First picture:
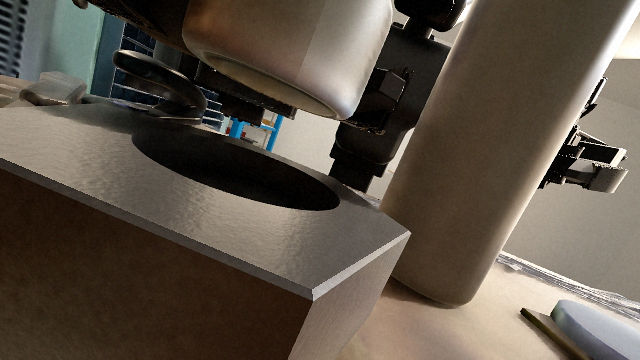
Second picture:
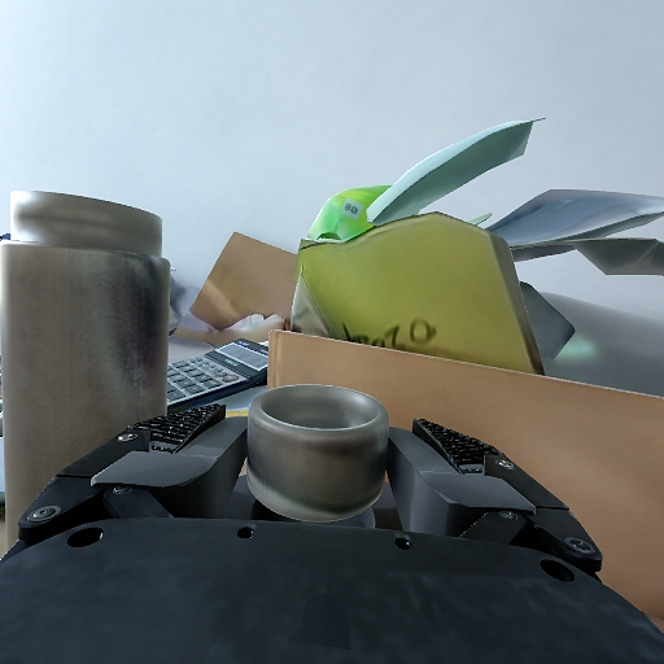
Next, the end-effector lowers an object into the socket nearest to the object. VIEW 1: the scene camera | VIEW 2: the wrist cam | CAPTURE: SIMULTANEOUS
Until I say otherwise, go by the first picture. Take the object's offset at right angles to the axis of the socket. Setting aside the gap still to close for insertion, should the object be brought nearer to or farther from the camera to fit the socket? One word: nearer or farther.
nearer
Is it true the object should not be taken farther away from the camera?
Yes
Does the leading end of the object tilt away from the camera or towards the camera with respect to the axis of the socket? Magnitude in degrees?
1° towards
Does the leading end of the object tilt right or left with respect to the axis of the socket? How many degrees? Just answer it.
0°
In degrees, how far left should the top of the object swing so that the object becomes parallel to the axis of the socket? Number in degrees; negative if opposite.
0
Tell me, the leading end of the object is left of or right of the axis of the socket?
Left
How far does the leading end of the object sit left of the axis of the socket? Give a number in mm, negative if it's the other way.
1.5
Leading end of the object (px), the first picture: [273, 91]
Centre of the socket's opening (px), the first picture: [252, 165]
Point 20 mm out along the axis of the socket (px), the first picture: [272, 107]
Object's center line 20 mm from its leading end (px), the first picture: [291, 36]
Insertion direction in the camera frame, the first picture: [-0.37, 0.91, 0.17]
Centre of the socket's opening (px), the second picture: [313, 511]
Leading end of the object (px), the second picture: [315, 479]
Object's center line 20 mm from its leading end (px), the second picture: [318, 438]
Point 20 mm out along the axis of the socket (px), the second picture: [316, 475]
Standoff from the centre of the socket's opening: 26.3 mm
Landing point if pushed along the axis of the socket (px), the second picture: [311, 532]
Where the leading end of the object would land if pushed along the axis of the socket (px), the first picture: [250, 156]
